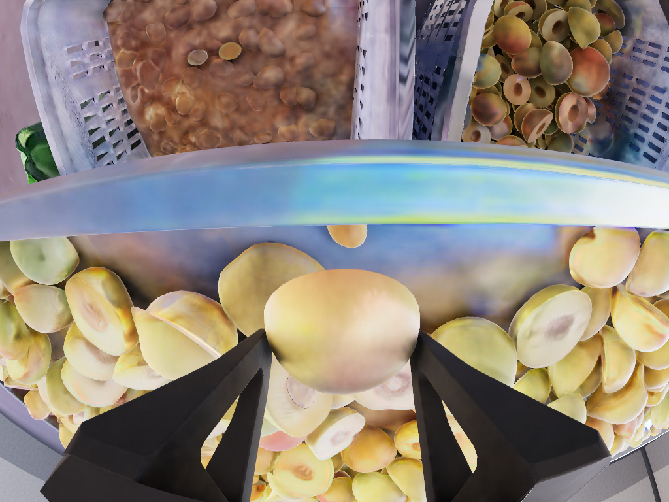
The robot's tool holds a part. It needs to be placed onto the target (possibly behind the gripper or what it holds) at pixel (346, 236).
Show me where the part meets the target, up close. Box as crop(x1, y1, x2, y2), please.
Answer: crop(220, 200, 480, 460)
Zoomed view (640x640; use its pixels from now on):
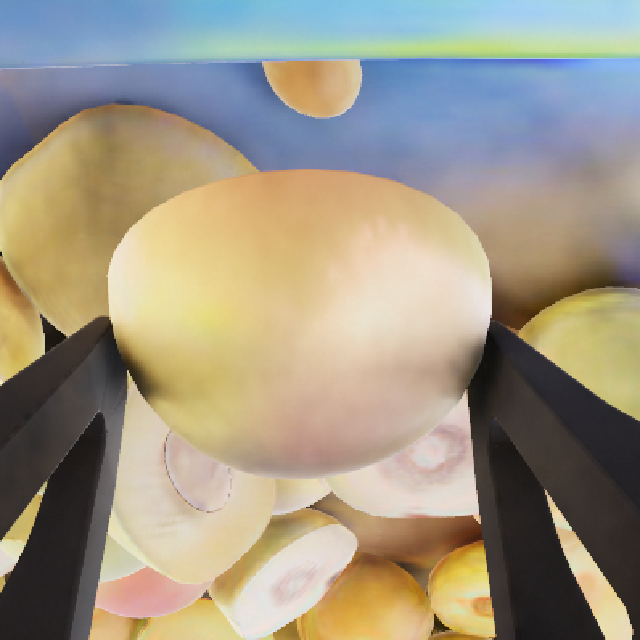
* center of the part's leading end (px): [301, 299]
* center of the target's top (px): [311, 90]
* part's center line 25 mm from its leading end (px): [301, 457]
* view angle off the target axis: 35.8°
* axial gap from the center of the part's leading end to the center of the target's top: 46 mm
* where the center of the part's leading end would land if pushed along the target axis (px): [301, 107]

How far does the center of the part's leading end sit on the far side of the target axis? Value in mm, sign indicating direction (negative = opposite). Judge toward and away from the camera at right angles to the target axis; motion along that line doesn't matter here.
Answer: 4

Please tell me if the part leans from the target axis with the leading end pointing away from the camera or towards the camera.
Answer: towards
